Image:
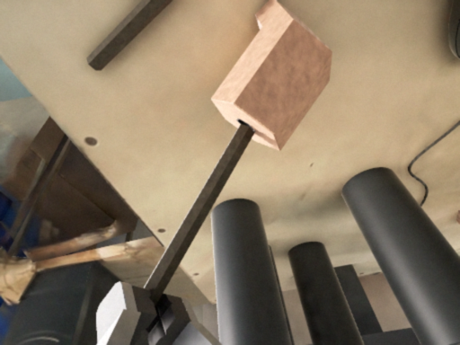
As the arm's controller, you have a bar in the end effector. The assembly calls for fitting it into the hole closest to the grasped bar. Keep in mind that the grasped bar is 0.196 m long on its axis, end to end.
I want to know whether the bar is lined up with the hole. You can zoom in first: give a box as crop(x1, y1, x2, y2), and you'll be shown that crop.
crop(190, 110, 290, 210)
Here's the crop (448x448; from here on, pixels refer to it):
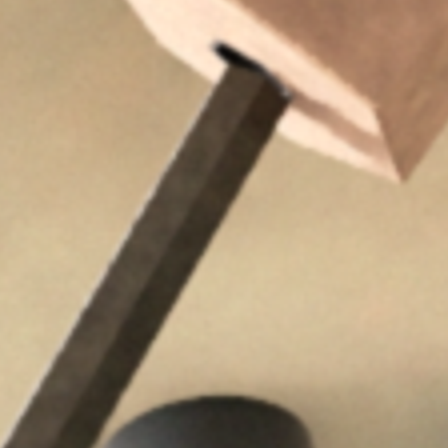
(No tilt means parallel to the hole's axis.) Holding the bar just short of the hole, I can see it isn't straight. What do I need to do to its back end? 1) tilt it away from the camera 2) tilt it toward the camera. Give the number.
1
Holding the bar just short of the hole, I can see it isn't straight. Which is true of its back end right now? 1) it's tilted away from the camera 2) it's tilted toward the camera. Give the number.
2
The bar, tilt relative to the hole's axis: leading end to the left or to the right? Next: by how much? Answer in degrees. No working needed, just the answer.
left, 5°
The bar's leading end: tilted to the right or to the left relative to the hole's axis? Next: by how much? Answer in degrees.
left, 5°
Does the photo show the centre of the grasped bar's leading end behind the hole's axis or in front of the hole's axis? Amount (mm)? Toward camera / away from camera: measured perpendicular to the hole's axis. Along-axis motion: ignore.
Unclear from this view: somewhere between 8.0 mm in front and 2.0 mm behind. I'd look again from closer, or from another side.
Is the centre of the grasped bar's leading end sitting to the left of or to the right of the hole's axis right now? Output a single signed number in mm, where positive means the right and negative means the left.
1.5
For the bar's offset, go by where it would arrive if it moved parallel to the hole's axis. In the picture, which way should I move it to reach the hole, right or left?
left
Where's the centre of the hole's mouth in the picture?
(251, 71)
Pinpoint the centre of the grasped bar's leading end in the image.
(254, 88)
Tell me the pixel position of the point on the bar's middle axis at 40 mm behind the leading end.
(90, 369)
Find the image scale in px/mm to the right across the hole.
8.0
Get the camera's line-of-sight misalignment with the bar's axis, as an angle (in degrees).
69°
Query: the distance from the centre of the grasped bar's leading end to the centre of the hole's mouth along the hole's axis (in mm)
1.9 mm
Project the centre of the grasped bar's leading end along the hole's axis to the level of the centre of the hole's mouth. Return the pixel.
(263, 75)
